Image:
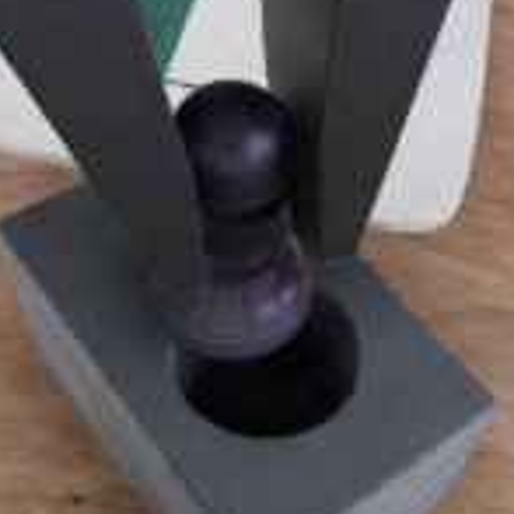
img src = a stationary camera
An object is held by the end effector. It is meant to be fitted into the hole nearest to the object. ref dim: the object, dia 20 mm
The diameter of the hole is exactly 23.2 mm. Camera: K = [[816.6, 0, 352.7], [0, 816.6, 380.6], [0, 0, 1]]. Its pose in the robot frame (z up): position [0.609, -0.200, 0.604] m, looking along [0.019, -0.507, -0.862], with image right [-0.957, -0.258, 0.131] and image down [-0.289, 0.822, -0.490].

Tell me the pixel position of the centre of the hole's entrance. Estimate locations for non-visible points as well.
(266,351)
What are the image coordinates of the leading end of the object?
(231,289)
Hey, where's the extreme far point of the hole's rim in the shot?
(268,274)
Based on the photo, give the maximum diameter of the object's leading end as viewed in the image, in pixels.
163 px
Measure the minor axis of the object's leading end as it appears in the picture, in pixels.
136 px
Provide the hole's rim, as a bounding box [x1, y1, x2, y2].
[169, 274, 361, 437]
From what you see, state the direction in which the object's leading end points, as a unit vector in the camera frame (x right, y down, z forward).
[-0.14, 0.44, 0.89]
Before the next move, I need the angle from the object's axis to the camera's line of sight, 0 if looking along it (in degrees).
33 degrees
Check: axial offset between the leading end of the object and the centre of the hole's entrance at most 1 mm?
yes
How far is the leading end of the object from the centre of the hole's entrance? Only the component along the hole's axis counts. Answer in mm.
0.8 mm
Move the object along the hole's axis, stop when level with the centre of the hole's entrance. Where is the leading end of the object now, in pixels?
(231,293)
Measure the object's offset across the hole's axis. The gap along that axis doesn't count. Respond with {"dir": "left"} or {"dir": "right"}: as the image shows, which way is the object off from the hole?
{"dir": "left"}
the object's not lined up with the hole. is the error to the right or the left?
to the left
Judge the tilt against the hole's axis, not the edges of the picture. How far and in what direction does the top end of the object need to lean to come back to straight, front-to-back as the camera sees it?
3° away from the camera
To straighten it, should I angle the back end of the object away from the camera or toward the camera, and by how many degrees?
Away from the camera, 3 degrees
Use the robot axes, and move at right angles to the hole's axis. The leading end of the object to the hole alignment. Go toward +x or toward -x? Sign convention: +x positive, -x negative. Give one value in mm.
-6.8
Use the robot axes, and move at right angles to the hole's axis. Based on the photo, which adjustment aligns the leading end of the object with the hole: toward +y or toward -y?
+y
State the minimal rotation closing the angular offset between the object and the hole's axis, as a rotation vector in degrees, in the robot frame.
[3, 1, 0]
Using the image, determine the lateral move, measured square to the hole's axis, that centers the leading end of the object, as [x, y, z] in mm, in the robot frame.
[-6.8, 6.7, 0.0]
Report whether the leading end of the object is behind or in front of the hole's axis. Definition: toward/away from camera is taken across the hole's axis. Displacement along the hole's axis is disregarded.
behind
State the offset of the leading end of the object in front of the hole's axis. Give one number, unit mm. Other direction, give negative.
-8.4
